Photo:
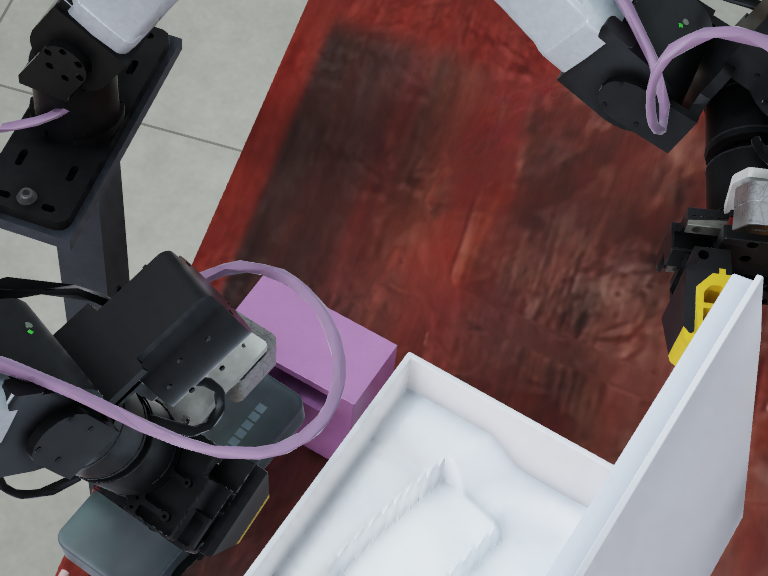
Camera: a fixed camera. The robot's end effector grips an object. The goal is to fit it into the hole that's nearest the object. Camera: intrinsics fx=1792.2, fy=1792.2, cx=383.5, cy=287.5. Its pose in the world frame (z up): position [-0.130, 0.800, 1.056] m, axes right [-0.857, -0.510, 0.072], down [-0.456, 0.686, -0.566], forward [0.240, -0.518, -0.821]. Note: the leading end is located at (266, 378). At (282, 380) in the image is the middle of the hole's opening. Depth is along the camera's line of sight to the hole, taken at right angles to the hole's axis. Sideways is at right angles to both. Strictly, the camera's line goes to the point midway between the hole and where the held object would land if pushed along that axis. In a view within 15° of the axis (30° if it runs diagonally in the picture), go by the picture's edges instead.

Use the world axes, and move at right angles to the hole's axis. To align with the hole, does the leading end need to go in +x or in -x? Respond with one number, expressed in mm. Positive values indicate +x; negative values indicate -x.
-8

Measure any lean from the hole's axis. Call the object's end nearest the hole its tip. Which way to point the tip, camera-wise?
Away from the camera.

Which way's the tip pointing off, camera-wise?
Toward the camera.

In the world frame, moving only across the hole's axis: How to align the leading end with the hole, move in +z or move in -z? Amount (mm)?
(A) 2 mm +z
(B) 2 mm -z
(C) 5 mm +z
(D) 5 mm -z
D

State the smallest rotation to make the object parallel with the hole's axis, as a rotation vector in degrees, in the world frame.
[7, 0, 5]

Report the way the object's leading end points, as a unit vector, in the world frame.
[-0.09, -0.99, 0.12]

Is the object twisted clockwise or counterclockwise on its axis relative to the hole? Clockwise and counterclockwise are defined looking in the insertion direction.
counterclockwise

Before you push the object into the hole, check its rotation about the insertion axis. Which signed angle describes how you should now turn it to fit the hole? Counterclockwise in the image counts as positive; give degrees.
-3°

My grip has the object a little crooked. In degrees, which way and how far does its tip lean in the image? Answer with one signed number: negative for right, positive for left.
-3°

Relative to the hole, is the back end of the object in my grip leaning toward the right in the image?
No
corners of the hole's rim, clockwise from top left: (236, 345), (330, 396), (328, 416), (236, 365)
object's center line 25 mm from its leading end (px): (242, 407)
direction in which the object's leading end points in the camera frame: [0.59, -0.71, 0.39]
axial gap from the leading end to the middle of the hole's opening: 7 mm
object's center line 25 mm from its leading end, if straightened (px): (244, 406)
